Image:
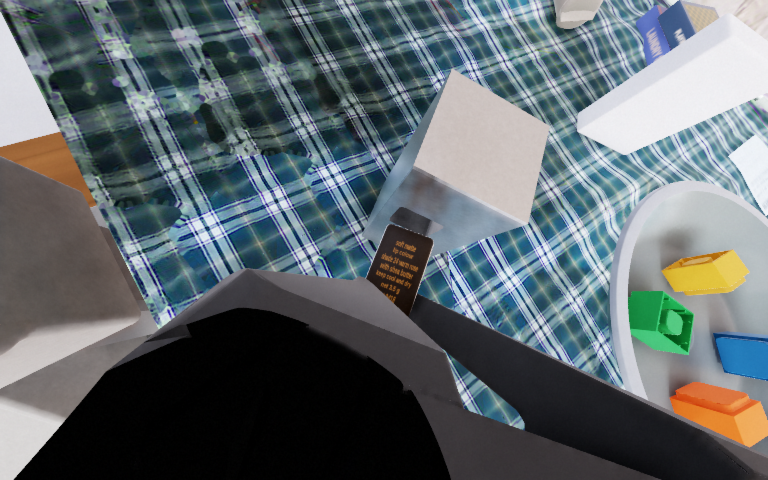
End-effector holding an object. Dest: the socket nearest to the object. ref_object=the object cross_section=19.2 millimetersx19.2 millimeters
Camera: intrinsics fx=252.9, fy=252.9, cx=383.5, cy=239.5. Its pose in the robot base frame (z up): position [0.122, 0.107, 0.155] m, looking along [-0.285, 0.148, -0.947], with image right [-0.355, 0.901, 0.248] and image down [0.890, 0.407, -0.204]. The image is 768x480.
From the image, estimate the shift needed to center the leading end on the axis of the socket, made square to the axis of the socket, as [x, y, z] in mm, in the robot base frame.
[0.0, 0.9, -3.5]
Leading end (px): [409, 236]
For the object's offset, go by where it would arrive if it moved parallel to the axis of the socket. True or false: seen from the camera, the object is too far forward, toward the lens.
True
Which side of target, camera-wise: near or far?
Near.
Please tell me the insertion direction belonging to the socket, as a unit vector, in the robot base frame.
[-1.00, 0.00, 0.00]
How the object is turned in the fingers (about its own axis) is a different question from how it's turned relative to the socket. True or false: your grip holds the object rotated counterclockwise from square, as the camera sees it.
True
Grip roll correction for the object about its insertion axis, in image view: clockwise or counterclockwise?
clockwise
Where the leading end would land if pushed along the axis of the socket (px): [415, 220]
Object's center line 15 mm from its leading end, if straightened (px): [397, 270]
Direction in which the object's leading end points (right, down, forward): [0.36, -0.89, 0.27]
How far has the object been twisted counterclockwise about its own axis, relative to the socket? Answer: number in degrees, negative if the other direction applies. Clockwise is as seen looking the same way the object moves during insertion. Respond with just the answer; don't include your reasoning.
14
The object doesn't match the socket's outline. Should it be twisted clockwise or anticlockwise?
clockwise
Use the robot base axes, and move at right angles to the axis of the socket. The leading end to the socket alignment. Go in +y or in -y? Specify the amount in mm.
1 mm +y
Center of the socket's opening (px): [414, 223]
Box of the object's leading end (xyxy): [387, 220, 435, 250]
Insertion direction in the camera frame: [0.36, -0.89, 0.29]
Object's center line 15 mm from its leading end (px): [396, 270]
